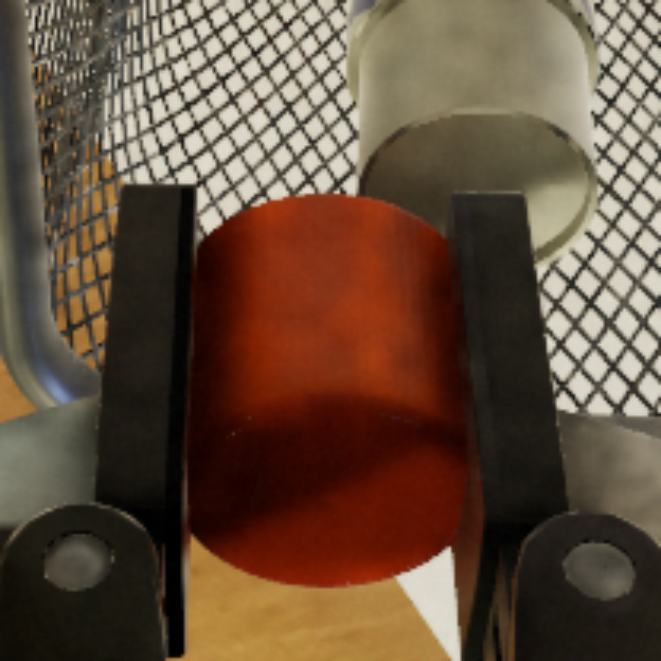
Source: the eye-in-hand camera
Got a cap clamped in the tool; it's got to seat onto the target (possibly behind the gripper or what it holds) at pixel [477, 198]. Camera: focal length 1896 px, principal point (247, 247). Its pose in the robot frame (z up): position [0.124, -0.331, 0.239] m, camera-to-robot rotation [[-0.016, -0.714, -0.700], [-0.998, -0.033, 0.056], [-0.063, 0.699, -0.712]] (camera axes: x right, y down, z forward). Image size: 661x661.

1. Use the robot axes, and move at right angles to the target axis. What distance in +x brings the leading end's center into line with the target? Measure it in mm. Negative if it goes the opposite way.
2.2
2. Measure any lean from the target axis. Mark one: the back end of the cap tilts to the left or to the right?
right
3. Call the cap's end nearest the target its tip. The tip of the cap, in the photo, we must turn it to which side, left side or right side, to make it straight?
right
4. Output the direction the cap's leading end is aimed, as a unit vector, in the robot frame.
[0.00, 0.06, -1.00]
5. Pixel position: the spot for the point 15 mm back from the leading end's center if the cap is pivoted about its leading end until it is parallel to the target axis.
(316, 417)
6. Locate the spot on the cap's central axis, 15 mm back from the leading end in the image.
(325, 417)
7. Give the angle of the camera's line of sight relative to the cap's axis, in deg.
46
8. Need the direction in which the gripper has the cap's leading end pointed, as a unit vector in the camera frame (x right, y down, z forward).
[0.01, -0.70, 0.71]
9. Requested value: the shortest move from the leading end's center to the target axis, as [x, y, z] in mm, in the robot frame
[2.2, -14.7, 0.0]
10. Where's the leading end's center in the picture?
(322, 296)
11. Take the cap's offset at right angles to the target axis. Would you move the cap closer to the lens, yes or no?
Yes
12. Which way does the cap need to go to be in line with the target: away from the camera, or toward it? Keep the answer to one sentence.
It needs to go toward the camera.
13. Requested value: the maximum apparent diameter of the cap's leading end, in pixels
287
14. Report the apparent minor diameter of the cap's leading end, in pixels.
199
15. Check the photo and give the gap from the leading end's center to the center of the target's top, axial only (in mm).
11.8
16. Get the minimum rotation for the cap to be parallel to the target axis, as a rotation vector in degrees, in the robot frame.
[-3, 0, 0]
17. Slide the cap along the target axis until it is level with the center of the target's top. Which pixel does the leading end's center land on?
(326, 210)
